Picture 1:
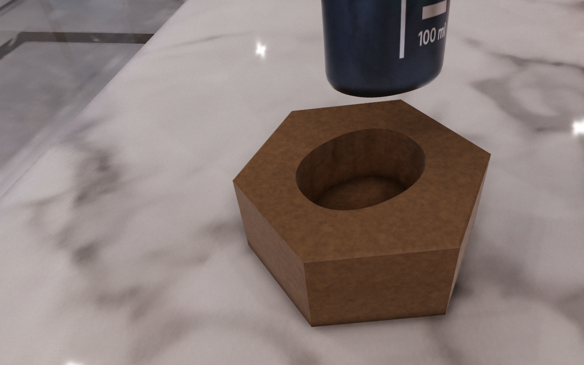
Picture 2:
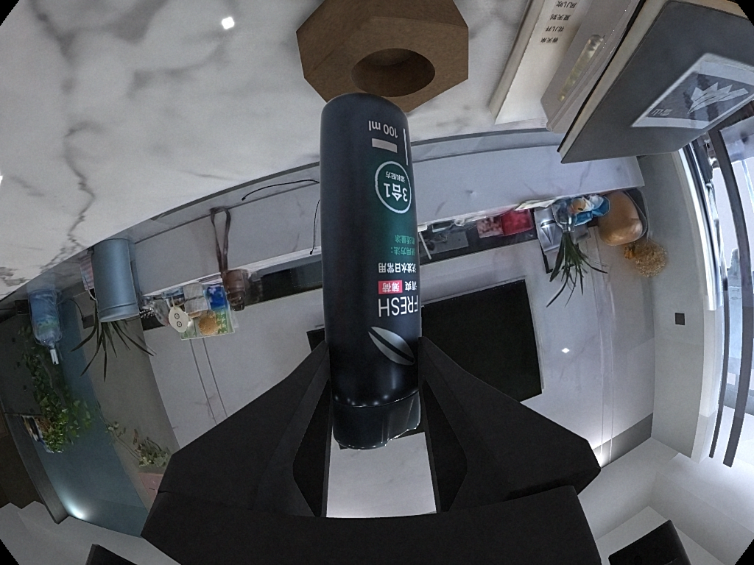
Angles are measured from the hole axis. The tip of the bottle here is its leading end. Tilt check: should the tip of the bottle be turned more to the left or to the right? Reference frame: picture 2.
left
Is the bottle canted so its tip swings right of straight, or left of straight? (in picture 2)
Right
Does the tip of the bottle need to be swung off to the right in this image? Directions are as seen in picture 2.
No.
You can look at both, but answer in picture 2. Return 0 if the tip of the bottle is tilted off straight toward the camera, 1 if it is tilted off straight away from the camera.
1
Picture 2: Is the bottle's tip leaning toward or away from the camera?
It's leaning away from the camera.
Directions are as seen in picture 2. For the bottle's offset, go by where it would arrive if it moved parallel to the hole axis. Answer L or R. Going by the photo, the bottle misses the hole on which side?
L
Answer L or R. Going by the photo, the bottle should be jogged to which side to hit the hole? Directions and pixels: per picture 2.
R
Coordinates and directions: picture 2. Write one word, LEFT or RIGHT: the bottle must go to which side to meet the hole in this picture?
RIGHT
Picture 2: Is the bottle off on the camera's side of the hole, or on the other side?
the camera's side
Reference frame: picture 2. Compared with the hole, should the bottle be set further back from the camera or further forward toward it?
Further back
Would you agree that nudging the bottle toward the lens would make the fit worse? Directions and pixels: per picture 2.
Yes
